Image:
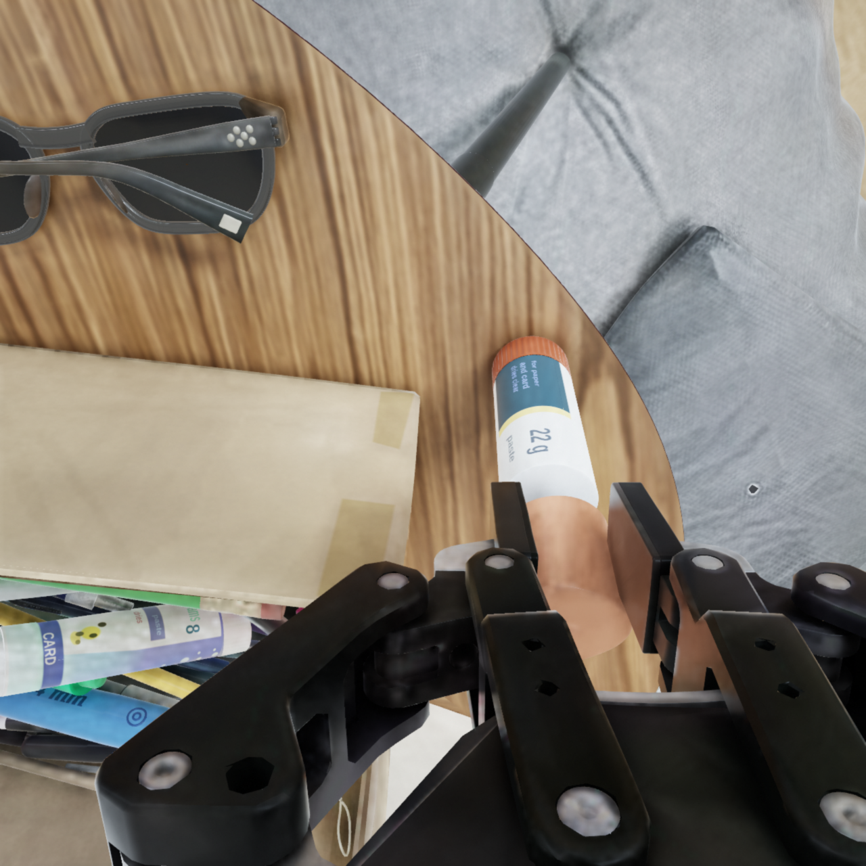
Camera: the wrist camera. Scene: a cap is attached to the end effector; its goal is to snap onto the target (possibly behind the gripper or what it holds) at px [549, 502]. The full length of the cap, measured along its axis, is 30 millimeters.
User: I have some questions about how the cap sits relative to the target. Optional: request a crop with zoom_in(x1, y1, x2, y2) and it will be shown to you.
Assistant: zoom_in(420, 420, 690, 690)
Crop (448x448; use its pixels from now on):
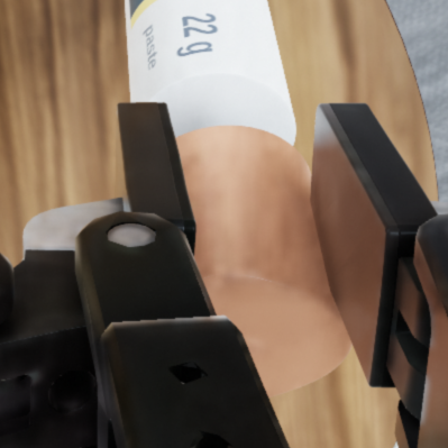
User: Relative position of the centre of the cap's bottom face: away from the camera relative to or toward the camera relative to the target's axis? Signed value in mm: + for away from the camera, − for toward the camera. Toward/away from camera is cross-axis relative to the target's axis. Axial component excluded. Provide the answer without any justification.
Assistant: -2
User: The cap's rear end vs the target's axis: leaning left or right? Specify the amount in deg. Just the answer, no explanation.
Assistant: Right, 1°
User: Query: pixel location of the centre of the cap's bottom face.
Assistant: (221, 192)
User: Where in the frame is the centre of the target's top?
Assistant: (214, 137)
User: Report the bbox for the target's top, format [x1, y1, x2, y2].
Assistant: [134, 73, 296, 196]
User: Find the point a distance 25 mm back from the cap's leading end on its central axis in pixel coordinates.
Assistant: (243, 318)
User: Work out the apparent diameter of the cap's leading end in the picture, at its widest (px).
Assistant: 181 px
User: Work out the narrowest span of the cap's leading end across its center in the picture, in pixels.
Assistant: 131 px
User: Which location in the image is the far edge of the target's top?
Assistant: (222, 196)
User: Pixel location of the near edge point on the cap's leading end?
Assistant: (212, 124)
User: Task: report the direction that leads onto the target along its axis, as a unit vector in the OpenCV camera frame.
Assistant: [0.04, -0.58, 0.82]
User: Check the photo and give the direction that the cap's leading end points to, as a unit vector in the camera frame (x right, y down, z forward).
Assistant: [0.02, -0.57, 0.82]
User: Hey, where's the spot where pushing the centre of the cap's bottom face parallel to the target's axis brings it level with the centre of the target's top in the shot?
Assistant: (212, 128)
